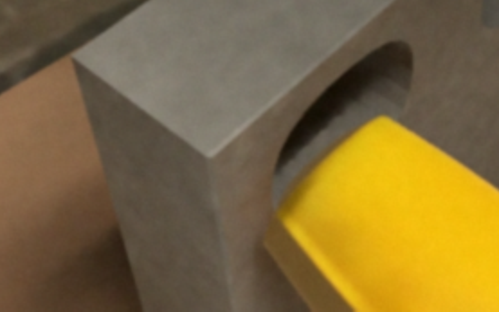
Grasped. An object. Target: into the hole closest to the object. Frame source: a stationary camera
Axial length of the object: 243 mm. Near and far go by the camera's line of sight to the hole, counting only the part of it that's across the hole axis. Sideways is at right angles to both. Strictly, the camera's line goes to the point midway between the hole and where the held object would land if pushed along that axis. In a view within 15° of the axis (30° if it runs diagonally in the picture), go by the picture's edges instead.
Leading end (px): [312, 167]
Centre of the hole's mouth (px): [346, 129]
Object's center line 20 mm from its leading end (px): [415, 262]
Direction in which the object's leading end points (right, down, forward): [-0.75, -0.61, 0.28]
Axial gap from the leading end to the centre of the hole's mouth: 2.6 mm
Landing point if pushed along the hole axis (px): [299, 157]
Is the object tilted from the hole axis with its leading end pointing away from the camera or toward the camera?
Toward
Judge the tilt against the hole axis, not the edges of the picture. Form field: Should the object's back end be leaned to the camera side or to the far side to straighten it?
The back end should be leaned 11° to the camera side.
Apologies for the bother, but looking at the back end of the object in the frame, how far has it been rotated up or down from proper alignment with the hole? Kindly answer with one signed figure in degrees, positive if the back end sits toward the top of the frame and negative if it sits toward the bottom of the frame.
-7°
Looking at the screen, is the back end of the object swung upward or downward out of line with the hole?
downward
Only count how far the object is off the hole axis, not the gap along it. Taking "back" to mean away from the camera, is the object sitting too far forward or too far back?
too far forward
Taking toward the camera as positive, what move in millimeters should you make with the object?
-8.2 mm
